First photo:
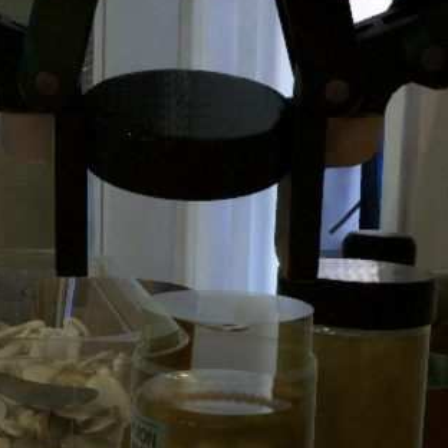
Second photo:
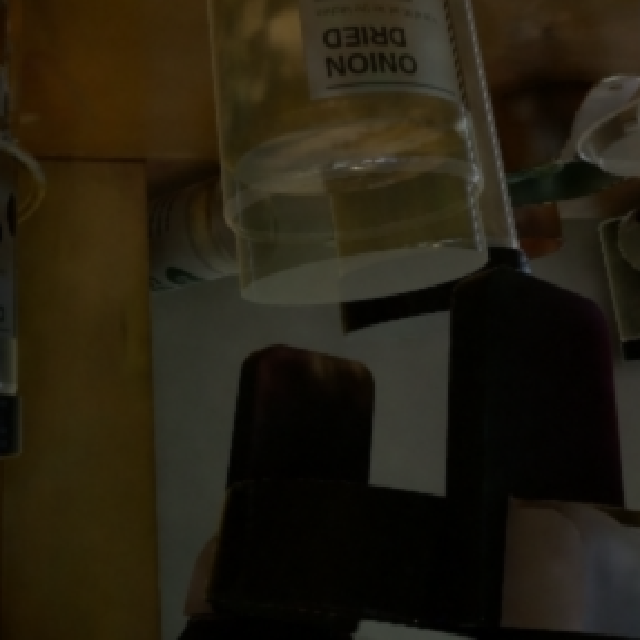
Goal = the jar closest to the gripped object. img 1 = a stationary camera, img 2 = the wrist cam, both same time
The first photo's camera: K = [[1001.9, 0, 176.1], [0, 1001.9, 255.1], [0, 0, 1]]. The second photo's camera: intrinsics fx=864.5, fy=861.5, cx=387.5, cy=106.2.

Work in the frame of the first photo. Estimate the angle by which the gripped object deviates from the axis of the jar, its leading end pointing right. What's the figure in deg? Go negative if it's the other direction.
-1.3
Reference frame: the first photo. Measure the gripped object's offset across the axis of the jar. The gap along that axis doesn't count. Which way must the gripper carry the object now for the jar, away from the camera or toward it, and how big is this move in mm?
Away from the camera, 10 mm.
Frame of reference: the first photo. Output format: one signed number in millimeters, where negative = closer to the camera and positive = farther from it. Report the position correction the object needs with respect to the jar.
10
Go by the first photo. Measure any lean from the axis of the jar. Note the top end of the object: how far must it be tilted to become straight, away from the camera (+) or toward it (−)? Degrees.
20.4°
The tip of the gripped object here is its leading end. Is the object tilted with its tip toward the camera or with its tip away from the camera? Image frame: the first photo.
It's tilted 20.4° with its tip away from the camera.
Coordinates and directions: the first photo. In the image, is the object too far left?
Yes
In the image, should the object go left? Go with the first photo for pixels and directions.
No
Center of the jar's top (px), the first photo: x=226, y=304
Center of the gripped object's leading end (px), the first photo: x=185, y=157
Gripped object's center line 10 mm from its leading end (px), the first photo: x=188, y=112
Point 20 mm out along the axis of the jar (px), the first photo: x=230, y=217
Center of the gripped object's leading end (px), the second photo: x=397, y=520
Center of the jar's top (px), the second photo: x=366, y=280
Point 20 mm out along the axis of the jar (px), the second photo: x=384, y=413
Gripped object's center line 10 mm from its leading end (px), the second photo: x=386, y=608
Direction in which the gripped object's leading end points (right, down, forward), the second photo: [0.14, -0.82, 0.55]
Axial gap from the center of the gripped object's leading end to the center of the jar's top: 33 mm
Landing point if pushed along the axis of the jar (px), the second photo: x=362, y=263
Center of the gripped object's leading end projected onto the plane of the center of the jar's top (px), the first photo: x=179, y=310
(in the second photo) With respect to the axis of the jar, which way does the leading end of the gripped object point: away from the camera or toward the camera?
Away
